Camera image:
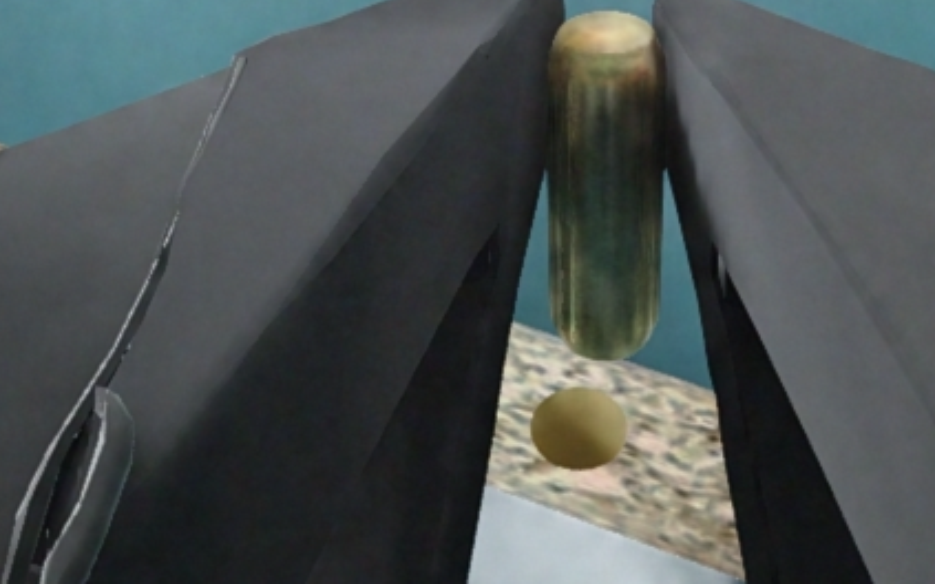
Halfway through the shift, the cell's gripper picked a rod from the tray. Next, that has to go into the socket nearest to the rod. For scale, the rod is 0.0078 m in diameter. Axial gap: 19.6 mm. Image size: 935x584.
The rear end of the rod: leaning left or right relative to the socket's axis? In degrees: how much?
Left, 1 degree
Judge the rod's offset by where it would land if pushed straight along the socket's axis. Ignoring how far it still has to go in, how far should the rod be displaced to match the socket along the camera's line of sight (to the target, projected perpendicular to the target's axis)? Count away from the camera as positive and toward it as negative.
+4.9 mm
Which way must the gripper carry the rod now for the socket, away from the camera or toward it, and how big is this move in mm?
Away from the camera, 4.9 mm.
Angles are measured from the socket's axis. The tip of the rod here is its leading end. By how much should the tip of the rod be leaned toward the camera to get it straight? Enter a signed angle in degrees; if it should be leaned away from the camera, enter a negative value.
-15°
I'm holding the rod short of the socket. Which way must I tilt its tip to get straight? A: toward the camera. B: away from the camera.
B
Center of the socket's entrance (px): (578, 428)
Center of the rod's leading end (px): (604, 336)
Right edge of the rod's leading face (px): (654, 337)
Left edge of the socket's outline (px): (529, 427)
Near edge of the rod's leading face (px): (604, 369)
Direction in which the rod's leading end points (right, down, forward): [-0.01, 0.85, 0.53]
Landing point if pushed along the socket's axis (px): (600, 480)
